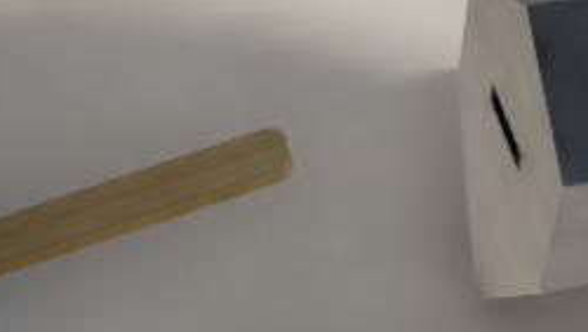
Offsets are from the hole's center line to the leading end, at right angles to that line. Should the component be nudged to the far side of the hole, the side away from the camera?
No
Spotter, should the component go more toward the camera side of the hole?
Yes
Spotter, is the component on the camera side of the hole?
No
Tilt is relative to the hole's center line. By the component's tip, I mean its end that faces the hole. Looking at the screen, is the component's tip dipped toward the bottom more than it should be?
No
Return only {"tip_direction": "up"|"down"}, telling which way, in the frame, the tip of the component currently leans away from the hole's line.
{"tip_direction": "up"}
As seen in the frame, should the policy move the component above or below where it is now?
Below
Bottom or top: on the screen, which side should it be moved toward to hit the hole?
bottom
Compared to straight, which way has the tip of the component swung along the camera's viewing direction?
Toward the camera
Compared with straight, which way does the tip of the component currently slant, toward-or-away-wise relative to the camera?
Toward the camera
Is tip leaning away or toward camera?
toward
